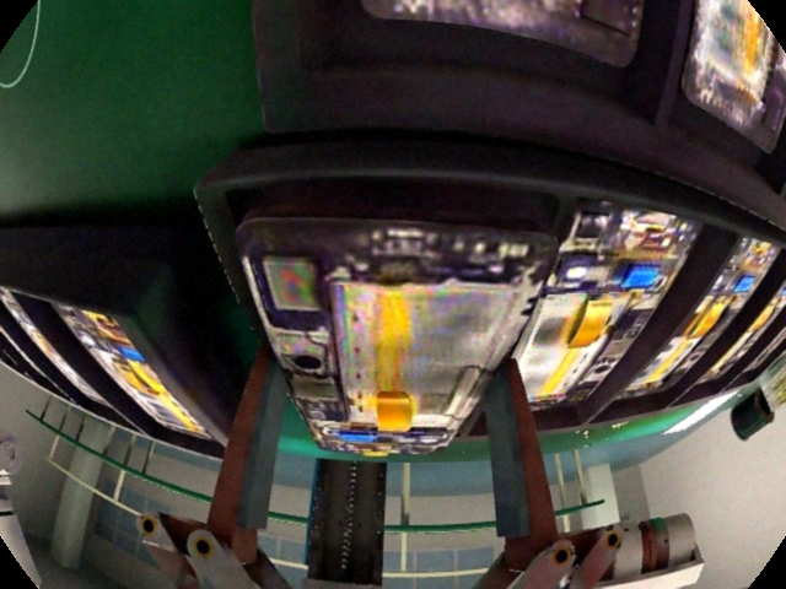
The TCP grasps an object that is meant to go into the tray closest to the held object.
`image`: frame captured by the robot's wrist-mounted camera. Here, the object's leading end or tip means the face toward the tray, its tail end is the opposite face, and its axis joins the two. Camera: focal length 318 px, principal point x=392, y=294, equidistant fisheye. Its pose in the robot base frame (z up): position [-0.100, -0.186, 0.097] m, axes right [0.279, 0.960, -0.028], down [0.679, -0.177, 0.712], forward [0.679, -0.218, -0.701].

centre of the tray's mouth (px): x=392, y=372
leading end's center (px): x=386, y=386
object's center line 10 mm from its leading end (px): x=386, y=409
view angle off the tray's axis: 59°
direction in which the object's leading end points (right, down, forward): [0.00, -0.71, 0.70]

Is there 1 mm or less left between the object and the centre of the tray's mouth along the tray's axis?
no
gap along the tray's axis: 10.9 mm
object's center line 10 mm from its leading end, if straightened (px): x=385, y=409
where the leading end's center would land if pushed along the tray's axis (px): x=387, y=363
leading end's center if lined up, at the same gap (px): x=391, y=394

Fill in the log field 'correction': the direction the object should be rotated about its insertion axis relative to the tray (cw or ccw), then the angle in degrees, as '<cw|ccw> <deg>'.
ccw 3

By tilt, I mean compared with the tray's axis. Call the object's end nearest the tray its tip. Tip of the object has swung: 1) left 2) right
1

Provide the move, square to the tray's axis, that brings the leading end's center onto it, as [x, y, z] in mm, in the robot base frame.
[7.0, 0.0, 0.0]

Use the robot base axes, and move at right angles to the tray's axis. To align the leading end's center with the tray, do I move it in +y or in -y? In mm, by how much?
0.0 mm

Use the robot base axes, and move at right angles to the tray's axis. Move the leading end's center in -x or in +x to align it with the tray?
+x

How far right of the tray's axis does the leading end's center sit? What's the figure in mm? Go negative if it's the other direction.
-2.1

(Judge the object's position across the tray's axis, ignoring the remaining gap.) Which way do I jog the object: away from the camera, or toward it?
away

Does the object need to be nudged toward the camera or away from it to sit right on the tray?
Away from it

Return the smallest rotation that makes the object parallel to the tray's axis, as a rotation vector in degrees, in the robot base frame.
[1, -1, 0]

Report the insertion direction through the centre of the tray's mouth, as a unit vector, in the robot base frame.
[0.00, 0.00, -1.00]
